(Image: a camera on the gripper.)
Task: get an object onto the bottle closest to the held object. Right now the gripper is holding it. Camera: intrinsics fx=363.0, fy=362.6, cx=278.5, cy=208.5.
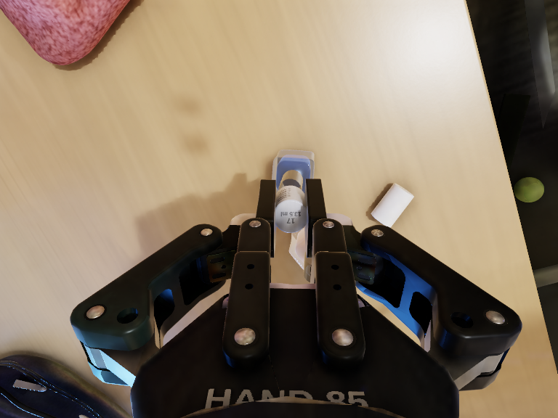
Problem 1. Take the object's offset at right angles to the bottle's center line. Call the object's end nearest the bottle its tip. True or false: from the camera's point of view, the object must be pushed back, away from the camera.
False
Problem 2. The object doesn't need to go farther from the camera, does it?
No, it doesn't.
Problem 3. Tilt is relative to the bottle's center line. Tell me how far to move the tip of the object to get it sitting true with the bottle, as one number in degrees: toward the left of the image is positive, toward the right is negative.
-4°
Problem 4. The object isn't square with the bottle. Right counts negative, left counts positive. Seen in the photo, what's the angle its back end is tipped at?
-4°
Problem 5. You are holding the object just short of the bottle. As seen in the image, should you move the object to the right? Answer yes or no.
No
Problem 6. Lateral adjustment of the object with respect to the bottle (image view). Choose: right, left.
Left
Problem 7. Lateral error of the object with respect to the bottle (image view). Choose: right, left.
Right
